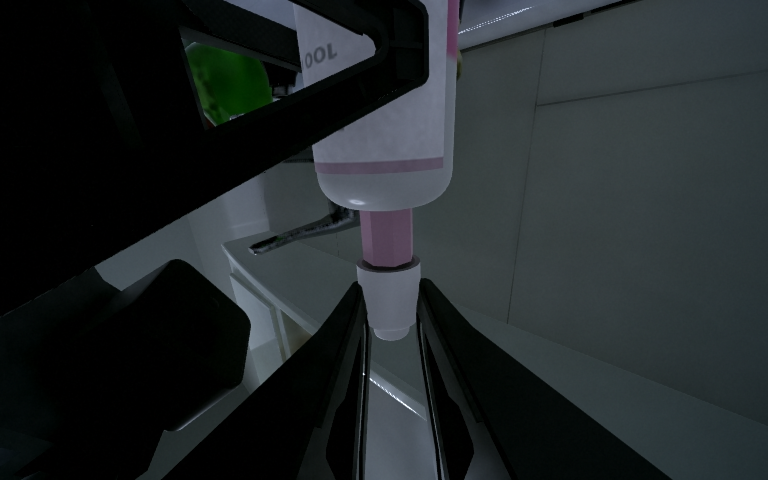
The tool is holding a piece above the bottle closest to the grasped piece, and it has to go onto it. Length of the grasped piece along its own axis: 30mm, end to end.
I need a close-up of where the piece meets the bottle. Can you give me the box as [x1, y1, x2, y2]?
[320, 240, 440, 360]
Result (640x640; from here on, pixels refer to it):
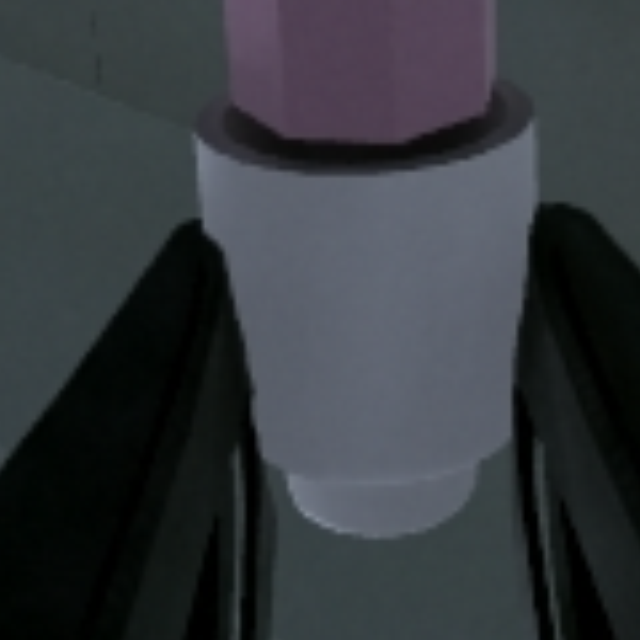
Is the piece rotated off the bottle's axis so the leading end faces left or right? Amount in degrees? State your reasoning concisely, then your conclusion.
Leading end at (364, 111)
20 mm back along its center line: (376, 369)
If it were straight, that would be at (376, 356)
The difference has a component of 0.5 px left
At about 13.53 px/mm, that's 0.5 / 13.53 = 0.0 mm
Its rear end leans asin(0.0 / 20) = 0° that way
Answer: 0°
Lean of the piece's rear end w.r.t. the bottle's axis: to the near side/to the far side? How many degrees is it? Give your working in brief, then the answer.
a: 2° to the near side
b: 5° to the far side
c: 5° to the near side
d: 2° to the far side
Leading end at (364, 111)
20 mm back along its center line: (376, 369)
If it were straight, that would be at (376, 356)
The difference has a component of 14.3 px to the near side
At about 7.92 px/mm, that's 14.3 / 7.92 = 1.8 mm
Its rear end leans asin(1.8 / 20) = 5° that way, so its leading end points to the far side
Answer: c
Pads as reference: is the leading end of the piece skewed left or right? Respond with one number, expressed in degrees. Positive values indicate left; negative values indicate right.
0
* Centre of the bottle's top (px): (366, 87)
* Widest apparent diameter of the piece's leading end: 341 px
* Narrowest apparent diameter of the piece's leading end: 114 px
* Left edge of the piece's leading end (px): (195, 119)
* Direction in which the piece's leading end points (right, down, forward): [-0.05, -0.97, -0.25]
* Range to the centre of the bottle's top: 9.7 cm
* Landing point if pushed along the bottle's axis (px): (362, 87)
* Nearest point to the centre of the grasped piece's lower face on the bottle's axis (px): (367, 110)
